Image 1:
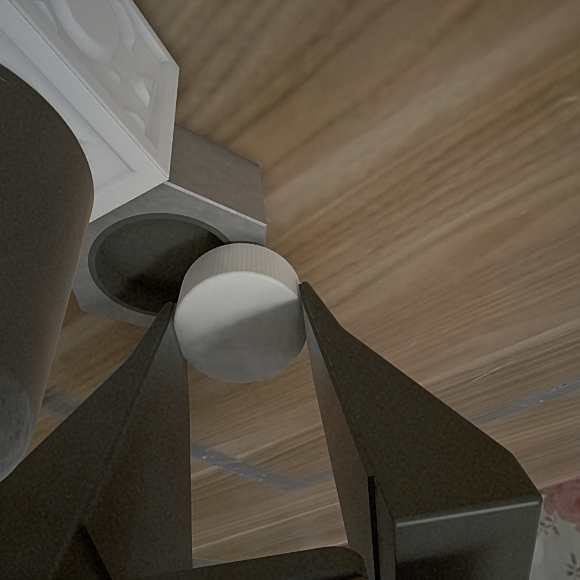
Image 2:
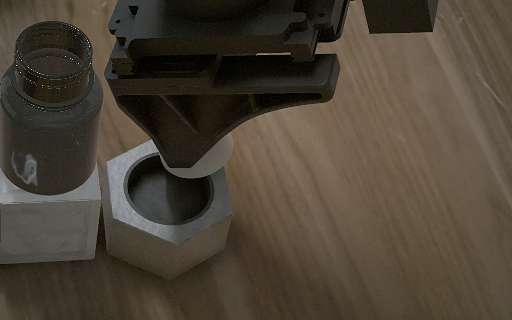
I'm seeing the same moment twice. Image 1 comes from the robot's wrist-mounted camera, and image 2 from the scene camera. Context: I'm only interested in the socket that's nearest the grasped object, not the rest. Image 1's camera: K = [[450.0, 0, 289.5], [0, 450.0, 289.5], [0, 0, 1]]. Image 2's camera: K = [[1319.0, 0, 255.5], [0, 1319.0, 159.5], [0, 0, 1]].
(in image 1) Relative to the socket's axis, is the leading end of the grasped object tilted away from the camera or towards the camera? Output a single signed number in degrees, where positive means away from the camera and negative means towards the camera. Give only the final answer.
19
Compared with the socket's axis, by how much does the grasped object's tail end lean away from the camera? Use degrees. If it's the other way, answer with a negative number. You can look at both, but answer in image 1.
-19
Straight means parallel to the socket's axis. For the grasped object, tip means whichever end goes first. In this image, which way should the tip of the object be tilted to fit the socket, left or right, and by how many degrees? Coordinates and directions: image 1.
Left, 4 degrees
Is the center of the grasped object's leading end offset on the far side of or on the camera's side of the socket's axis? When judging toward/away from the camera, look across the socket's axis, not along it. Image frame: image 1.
Far side
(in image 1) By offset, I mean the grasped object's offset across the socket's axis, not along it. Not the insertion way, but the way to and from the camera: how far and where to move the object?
3.2 mm closer to the camera
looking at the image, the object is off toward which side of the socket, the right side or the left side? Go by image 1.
the right side
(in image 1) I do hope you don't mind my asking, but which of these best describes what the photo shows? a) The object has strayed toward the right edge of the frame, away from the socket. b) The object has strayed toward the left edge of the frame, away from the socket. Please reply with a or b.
a
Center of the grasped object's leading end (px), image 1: (242, 298)
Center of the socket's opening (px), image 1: (167, 271)
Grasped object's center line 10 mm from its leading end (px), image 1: (241, 315)
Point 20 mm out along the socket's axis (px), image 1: (163, 323)
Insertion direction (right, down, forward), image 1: [-0.12, -0.75, 0.65]
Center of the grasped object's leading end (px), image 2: (197, 150)
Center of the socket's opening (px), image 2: (169, 187)
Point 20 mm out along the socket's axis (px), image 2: (173, 163)
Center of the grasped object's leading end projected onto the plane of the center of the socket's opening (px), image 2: (195, 160)
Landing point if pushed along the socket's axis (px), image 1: (240, 279)
